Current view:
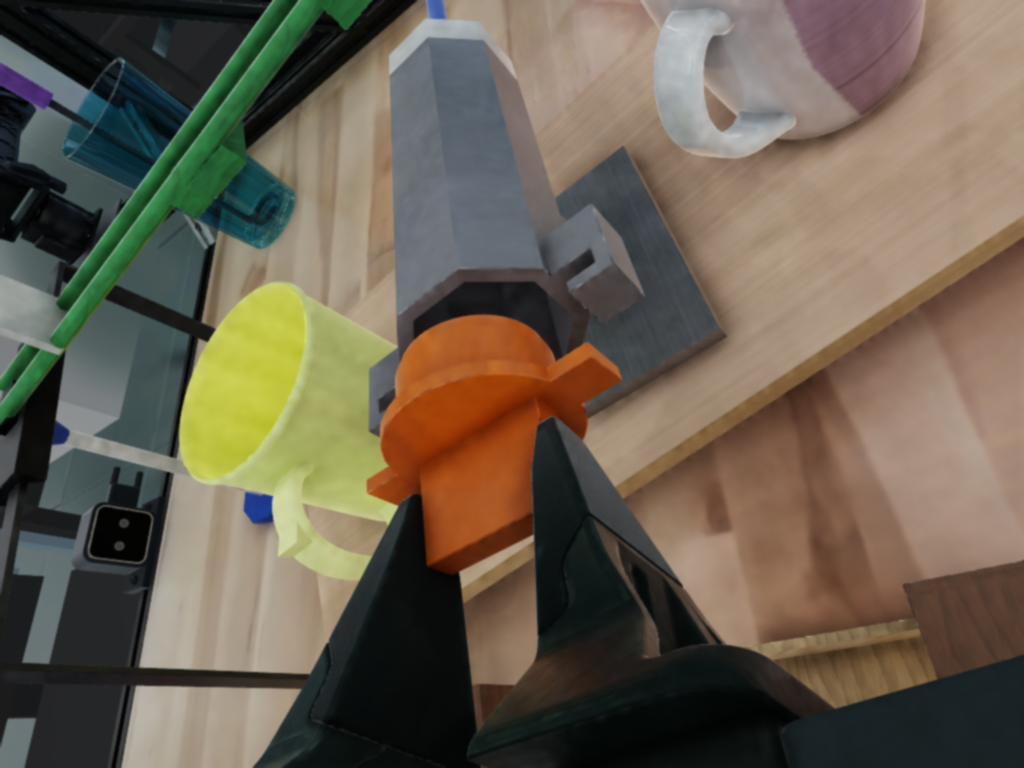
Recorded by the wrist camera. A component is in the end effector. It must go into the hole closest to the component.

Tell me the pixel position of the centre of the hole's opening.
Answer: [493, 343]
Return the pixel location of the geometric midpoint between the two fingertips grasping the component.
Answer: [493, 473]
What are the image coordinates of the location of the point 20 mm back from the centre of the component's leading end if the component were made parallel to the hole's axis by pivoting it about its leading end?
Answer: [483, 431]
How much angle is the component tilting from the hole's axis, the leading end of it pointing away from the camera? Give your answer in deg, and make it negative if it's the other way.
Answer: -3
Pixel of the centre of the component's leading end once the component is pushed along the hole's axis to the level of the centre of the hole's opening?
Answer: [471, 338]
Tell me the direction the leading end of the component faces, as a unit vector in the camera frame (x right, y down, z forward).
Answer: [-0.15, -0.77, 0.62]
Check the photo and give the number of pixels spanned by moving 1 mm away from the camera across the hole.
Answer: 2.8
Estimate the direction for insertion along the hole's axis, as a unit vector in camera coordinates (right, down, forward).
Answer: [-0.13, -0.74, 0.66]
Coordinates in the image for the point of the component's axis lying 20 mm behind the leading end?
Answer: [485, 433]
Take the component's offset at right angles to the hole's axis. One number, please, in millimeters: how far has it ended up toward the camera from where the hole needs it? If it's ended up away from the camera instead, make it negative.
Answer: +2.8 mm
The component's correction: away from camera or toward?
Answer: Away from the camera.
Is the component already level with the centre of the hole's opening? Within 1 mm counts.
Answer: No
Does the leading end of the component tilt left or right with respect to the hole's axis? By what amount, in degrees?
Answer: 1° left
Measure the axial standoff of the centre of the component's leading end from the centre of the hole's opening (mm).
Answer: 9.7
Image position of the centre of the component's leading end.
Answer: [474, 366]
